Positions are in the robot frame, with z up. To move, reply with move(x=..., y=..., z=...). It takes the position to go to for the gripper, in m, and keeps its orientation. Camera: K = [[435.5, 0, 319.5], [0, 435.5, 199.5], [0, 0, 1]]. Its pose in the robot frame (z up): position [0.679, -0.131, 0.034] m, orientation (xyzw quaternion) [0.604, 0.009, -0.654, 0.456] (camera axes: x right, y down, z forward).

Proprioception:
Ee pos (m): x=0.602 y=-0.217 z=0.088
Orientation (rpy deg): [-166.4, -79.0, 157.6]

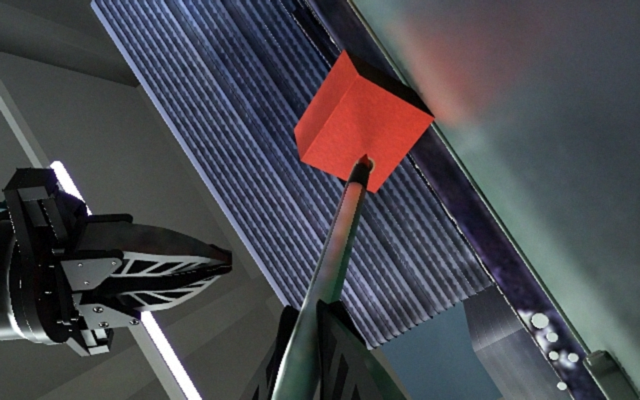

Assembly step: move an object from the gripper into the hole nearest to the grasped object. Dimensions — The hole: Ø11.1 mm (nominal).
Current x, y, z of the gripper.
x=0.602 y=-0.217 z=0.088
